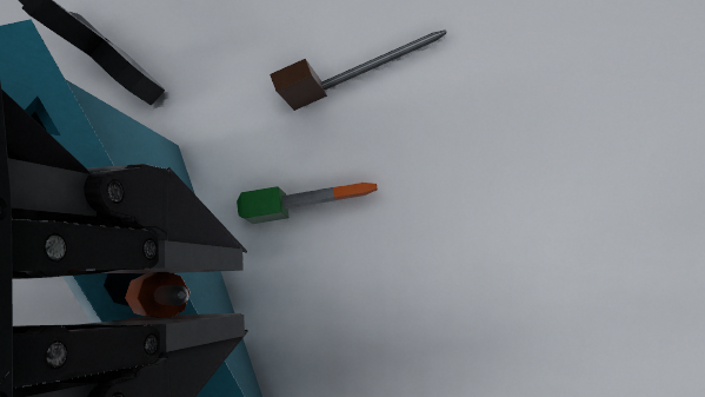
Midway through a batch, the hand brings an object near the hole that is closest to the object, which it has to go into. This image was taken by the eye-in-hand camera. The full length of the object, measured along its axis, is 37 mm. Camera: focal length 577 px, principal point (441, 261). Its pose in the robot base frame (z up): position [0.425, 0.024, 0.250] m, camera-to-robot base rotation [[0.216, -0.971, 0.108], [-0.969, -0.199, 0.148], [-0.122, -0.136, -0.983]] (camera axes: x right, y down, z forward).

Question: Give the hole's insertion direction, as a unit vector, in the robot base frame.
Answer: [-0.09, 0.69, -0.72]

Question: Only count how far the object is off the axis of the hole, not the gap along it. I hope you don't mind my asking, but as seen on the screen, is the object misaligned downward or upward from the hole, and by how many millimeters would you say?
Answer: Downward, 4 mm

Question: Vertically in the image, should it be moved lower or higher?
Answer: Higher

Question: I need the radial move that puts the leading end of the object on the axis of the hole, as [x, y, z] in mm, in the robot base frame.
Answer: [3.3, 2.2, 1.8]
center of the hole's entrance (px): (132, 282)
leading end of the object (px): (150, 295)
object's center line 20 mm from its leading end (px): (166, 295)
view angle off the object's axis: 11 degrees
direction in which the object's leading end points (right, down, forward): [-0.61, 0.05, 0.79]
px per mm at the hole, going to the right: 3.7

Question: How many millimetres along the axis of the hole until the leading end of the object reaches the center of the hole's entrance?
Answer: Unclear when looking along the axis: roughly 6 to 28 mm. A side view would settle it.
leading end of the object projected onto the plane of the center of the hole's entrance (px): (139, 295)
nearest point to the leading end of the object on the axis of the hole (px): (142, 281)
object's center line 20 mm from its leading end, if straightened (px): (165, 295)
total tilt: 0 degrees
